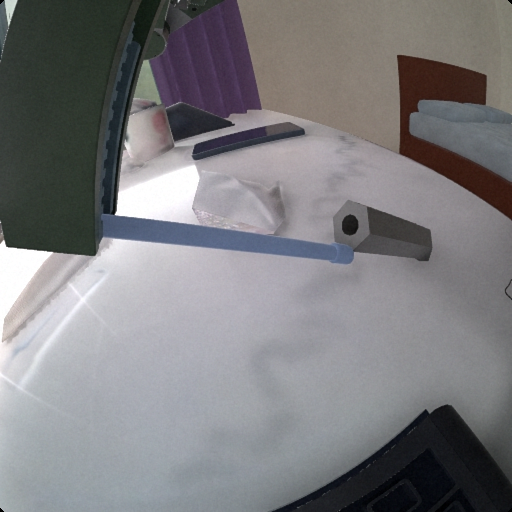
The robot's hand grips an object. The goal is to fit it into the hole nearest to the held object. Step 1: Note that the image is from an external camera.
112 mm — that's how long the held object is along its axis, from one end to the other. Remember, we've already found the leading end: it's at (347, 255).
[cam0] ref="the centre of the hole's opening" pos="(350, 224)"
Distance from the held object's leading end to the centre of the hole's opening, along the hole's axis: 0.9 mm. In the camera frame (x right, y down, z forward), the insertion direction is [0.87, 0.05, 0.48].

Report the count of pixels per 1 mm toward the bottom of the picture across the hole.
2.8
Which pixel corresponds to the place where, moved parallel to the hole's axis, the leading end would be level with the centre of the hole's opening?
(349, 255)
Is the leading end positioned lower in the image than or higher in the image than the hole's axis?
Lower
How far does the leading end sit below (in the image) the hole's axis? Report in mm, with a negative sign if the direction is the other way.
10.7
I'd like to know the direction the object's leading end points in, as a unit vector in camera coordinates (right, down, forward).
[0.90, 0.11, 0.41]
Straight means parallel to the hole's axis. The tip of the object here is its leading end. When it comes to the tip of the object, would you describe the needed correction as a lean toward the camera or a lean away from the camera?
Away
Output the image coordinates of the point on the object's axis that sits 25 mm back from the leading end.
(289, 245)
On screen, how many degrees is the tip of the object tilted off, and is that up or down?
3°, down
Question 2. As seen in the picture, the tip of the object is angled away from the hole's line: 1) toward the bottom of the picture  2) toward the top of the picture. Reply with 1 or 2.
1
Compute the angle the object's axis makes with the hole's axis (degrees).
5
